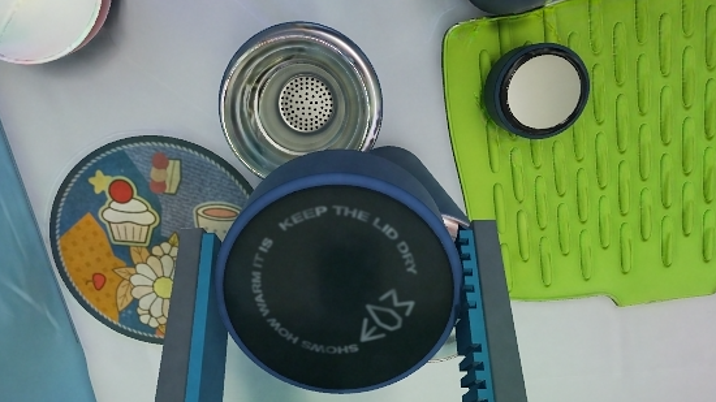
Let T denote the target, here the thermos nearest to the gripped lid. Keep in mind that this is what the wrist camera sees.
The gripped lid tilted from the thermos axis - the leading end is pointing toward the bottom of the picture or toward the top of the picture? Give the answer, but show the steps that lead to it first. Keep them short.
Leading end at (340, 250)
20 mm back along its center line: (338, 281)
If it were straight, that would be at (339, 276)
The difference has a component of 5.3 px toward the bottom of the picture
At about 3.48 px/mm, that's 5.3 / 3.48 = 1.5 mm
Its back end leans asin(1.5 / 20) = 4° that way, so its leading end points toward the top of the picture
So: Up

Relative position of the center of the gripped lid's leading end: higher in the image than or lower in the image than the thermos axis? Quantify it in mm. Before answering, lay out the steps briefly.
Leading end at (340, 250), thermos at (295, 113)
Gap along the axis ≈ 32.1 mm
Pushed straight on, it lands at (341, 220)
Its miss has a component of 106.6 px toward the bottom of the picture
Scale that way ≈ 2.78 px/mm
Offset = 106.6 / 2.78 = 38.3 mm
So: Lower, 38.3 mm
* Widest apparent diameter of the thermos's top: 155 px
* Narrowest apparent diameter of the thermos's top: 149 px
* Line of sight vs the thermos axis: 7°
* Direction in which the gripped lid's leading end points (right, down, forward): [0.04, -0.35, 0.94]
